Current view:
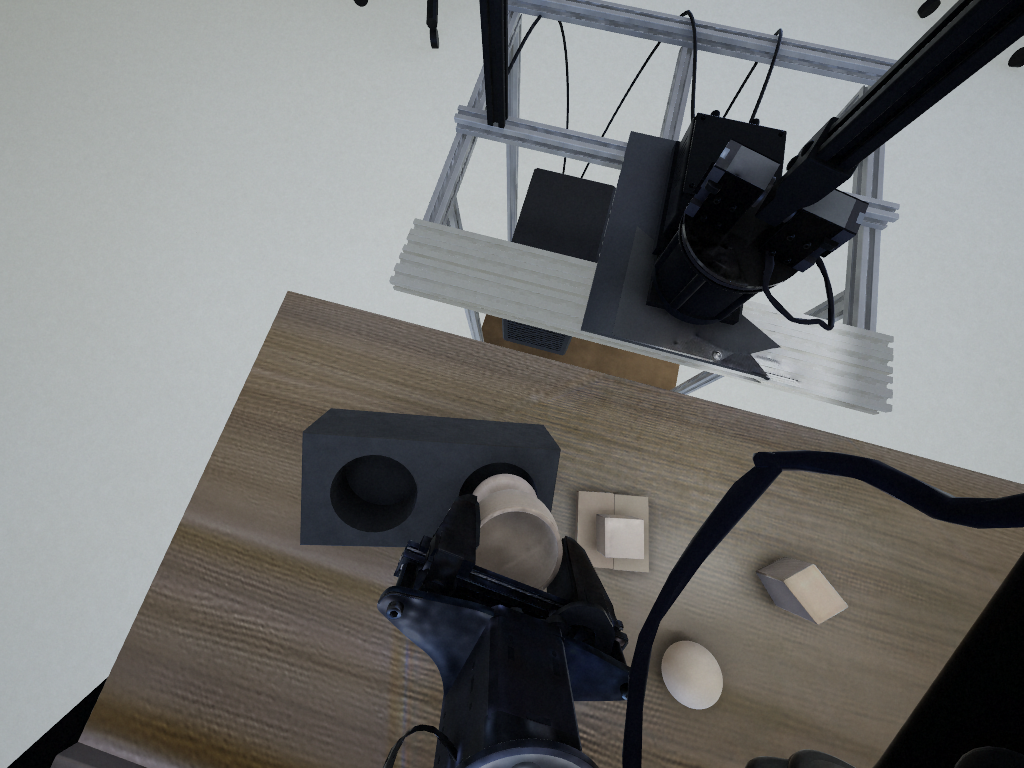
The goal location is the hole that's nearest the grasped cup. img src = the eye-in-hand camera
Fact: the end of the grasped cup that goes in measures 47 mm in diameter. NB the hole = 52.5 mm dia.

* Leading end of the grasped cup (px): (503, 506)
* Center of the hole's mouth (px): (498, 500)
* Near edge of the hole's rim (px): (490, 463)
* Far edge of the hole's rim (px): (506, 534)
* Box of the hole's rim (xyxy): [458, 462, 537, 536]
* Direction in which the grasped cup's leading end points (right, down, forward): [-0.11, -0.08, 0.99]
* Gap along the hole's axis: 14 mm
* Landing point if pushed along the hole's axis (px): (501, 496)
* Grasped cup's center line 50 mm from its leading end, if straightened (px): (515, 558)
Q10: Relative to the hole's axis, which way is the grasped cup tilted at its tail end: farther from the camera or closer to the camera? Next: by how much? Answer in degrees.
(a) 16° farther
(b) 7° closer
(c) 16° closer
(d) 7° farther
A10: b
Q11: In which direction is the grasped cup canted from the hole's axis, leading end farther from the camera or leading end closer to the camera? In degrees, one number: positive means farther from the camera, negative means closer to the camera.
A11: 7
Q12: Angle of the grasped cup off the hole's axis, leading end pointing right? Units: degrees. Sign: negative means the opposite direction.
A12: 0
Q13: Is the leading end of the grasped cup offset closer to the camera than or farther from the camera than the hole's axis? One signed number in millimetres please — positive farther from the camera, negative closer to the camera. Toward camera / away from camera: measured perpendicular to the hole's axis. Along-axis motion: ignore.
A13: -2
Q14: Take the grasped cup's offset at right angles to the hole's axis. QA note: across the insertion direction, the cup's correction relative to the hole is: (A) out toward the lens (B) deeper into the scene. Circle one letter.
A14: B
